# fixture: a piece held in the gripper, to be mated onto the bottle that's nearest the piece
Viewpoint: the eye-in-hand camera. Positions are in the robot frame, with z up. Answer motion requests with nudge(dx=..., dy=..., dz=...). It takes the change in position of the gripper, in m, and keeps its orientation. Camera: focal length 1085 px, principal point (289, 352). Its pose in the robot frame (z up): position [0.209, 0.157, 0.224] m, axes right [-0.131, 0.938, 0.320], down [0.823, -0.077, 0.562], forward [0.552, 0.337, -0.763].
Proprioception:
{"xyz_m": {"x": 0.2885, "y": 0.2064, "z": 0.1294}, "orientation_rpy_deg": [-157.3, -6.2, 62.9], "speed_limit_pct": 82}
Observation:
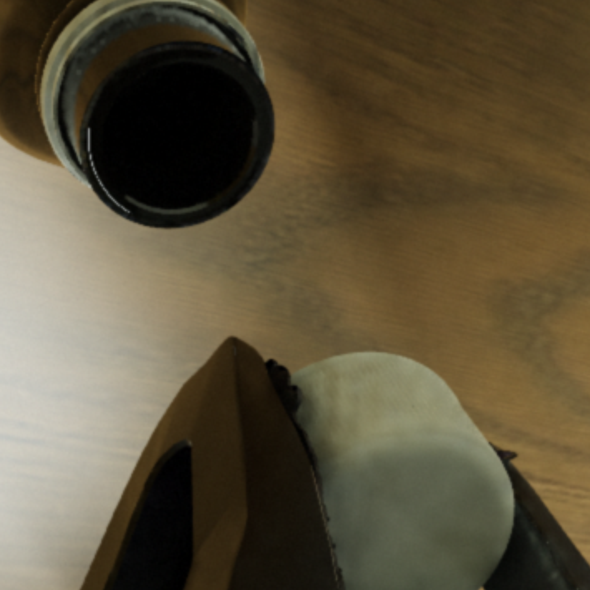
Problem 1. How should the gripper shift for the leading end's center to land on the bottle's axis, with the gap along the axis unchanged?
nudge(dx=-0.0268, dy=-0.0144, dz=0.0000)
